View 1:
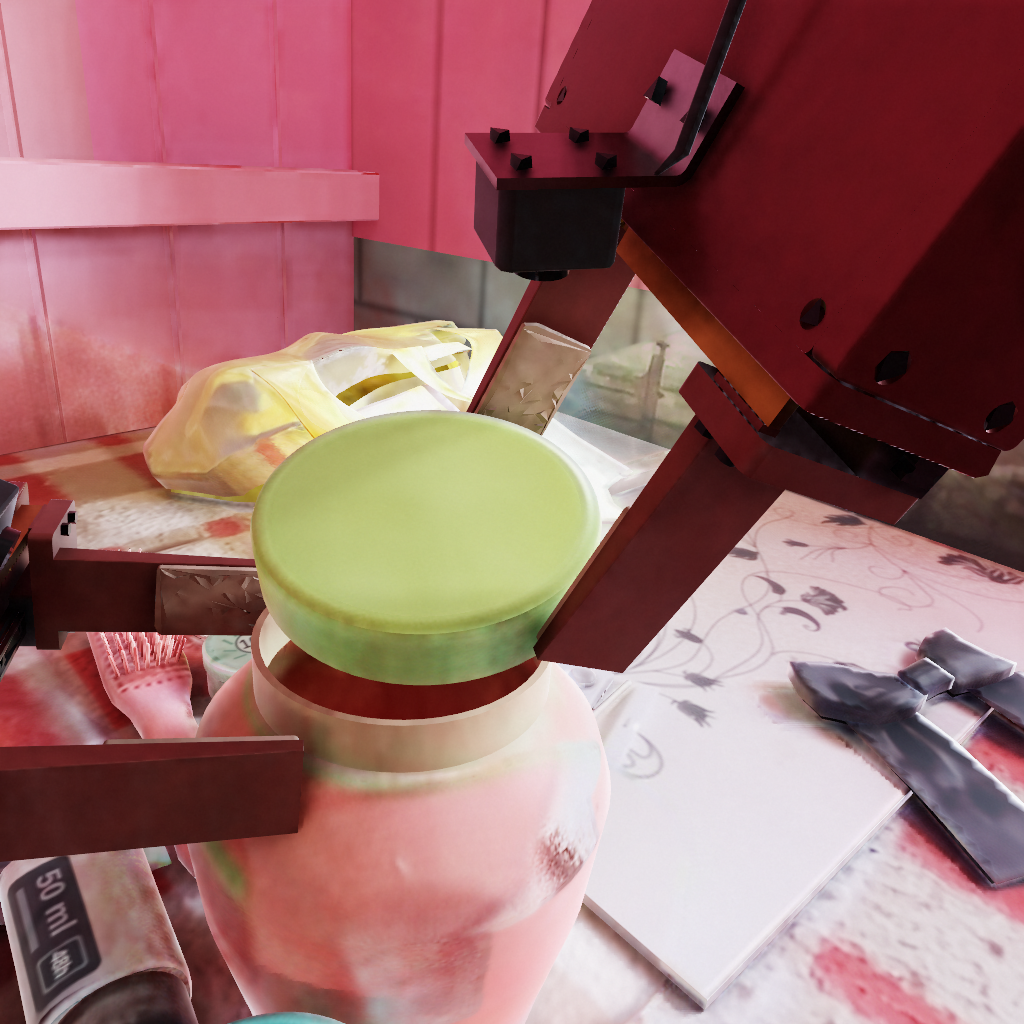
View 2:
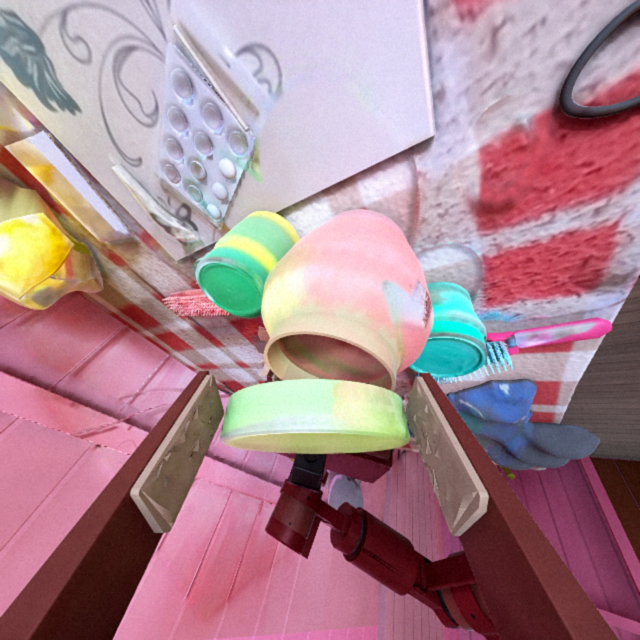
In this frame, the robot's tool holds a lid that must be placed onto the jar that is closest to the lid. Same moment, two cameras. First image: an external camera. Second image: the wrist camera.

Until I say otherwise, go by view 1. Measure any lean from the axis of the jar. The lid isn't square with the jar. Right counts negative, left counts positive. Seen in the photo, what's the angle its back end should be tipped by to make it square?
-3.3°

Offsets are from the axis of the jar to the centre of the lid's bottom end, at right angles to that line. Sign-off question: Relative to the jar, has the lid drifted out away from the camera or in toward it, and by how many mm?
Out away from the camera, 0.9 mm

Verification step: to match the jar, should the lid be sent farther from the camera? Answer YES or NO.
NO

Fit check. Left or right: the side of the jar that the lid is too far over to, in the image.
Right

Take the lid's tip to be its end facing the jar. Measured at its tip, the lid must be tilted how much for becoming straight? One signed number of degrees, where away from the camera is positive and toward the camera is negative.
-16.0°
